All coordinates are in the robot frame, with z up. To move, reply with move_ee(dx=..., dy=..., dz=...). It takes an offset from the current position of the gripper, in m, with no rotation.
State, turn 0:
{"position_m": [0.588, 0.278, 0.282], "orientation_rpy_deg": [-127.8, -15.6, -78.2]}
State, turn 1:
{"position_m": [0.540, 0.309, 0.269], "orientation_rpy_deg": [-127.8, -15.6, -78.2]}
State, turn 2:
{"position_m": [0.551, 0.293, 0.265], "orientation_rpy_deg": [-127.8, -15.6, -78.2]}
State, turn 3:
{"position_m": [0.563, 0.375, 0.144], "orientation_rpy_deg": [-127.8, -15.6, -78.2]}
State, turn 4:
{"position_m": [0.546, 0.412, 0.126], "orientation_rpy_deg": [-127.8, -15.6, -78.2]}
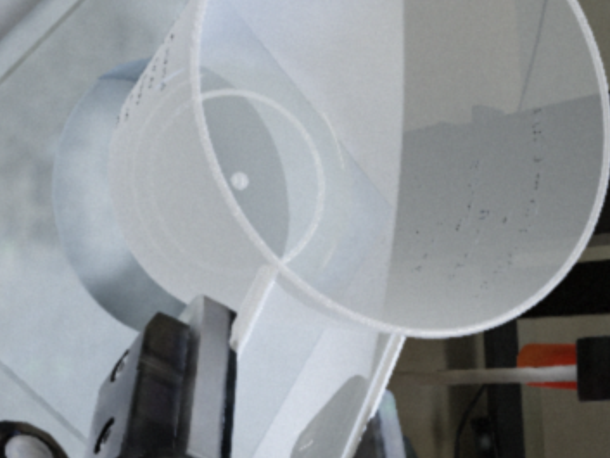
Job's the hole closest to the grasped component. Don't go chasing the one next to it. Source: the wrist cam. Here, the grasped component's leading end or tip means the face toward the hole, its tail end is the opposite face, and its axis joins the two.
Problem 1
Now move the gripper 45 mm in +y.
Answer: move_ee(dx=0.000, dy=0.045, dz=0.000)
